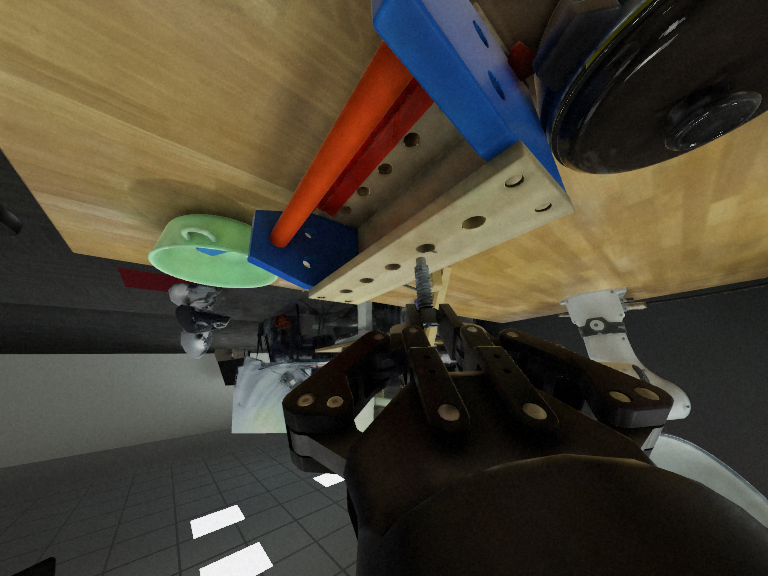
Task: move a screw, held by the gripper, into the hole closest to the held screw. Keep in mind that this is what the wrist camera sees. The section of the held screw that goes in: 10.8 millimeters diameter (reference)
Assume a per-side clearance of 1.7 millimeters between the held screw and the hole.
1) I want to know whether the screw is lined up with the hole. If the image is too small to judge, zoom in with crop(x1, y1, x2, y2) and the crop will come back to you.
crop(370, 220, 470, 320)
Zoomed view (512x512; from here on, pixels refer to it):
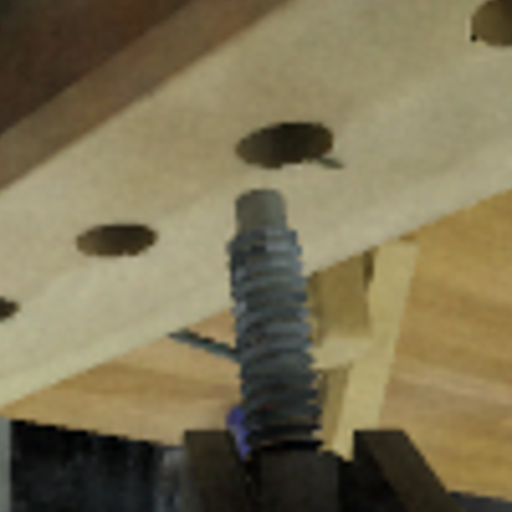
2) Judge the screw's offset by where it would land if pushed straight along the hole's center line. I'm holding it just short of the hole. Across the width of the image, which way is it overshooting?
To the left.
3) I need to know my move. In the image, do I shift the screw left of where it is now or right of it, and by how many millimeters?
Right of it, 4.6 mm
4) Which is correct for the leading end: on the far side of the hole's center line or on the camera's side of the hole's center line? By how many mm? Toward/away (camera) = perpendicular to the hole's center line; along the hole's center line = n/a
Far side, 2.1 mm
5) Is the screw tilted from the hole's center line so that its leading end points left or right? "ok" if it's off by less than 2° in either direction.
ok
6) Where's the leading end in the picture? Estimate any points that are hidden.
(259, 197)
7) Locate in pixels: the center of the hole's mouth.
(284, 146)
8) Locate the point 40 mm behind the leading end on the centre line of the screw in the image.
(285, 460)
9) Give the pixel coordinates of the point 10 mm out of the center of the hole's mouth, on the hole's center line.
(292, 208)
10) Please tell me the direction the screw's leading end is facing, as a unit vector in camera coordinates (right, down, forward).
[-0.04, -0.94, 0.33]
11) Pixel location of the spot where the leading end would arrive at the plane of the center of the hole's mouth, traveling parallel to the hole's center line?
(254, 157)
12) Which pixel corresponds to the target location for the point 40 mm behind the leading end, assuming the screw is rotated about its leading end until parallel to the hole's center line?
(289, 460)
